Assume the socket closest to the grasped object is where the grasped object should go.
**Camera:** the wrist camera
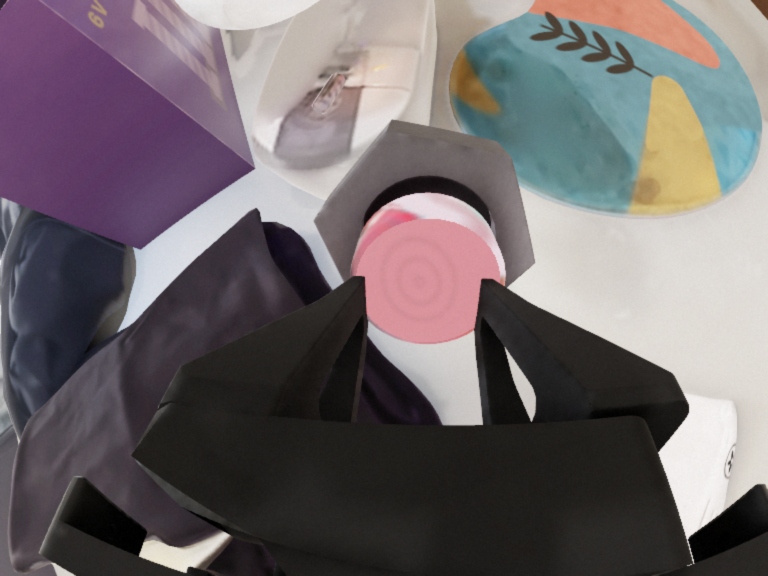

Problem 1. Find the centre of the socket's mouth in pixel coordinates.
(428, 241)
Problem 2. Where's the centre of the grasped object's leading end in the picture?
(426, 257)
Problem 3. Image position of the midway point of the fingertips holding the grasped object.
(421, 289)
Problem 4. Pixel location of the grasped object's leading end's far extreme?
(428, 314)
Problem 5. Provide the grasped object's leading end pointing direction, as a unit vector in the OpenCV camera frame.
[0.07, -0.54, 0.84]
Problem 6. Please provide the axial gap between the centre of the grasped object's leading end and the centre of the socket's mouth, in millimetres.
7
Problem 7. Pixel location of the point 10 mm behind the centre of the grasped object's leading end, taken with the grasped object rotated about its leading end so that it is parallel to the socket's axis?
(427, 272)
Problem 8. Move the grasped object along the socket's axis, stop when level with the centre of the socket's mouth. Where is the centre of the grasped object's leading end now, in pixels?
(426, 247)
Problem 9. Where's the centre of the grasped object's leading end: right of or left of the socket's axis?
left
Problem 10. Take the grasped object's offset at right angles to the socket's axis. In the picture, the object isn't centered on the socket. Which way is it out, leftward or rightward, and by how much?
Leftward, 1 mm
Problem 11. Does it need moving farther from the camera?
No.
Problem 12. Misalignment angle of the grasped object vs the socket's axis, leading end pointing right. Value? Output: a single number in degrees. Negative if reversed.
-0.9
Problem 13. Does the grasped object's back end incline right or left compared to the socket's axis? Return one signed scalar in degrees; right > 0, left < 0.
0.9
